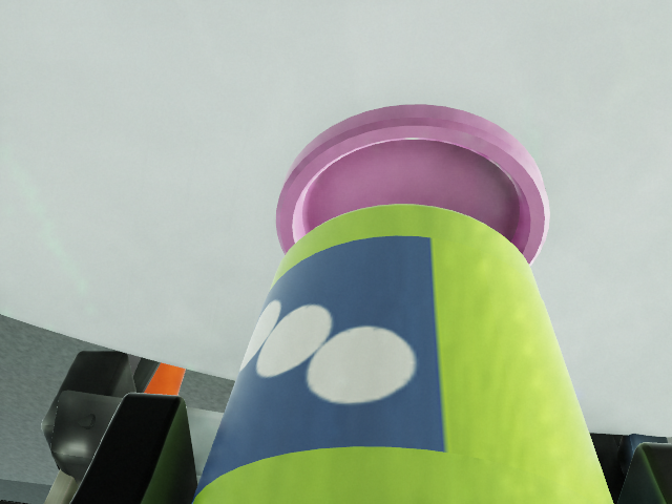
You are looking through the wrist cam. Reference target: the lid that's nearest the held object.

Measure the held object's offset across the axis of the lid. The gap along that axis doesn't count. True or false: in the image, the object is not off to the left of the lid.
False

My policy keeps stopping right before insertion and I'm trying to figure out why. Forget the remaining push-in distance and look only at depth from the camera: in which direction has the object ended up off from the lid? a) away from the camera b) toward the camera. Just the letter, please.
b
